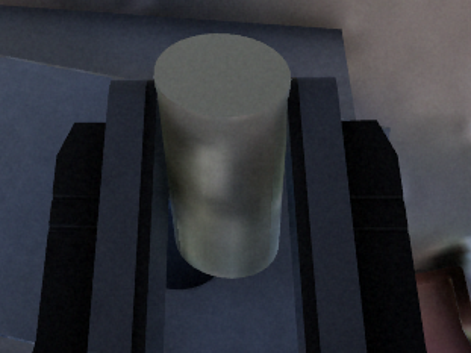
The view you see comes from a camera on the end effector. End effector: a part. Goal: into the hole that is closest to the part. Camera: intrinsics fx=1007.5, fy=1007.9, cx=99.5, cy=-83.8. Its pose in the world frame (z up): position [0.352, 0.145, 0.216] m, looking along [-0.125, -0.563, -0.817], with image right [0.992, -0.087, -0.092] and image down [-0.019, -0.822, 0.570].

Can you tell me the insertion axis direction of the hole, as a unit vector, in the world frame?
[0.00, -0.84, -0.55]

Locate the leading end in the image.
(226, 240)

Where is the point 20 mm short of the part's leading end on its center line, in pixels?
(224, 162)

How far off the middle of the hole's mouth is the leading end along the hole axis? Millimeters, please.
Hard to tell from nearly end-on: about 24 to 46 mm. A look from the side would settle it.

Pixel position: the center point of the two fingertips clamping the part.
(224, 154)

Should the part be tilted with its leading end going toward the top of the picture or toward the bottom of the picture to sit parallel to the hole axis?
Up

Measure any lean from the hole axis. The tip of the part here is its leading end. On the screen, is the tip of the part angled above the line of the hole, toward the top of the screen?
No

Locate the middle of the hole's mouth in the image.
(175, 241)

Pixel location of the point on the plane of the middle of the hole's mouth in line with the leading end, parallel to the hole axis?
(227, 256)

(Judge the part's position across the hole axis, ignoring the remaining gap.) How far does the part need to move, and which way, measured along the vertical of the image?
3 mm toward the top

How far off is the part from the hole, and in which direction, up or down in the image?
3 mm down

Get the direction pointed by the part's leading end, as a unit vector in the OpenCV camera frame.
[0.09, 0.77, 0.63]

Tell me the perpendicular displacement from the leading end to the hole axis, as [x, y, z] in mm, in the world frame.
[-10.0, 1.4, -2.1]

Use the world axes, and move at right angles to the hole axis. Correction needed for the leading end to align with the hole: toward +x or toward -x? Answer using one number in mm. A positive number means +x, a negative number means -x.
-10

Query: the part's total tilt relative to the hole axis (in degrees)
28
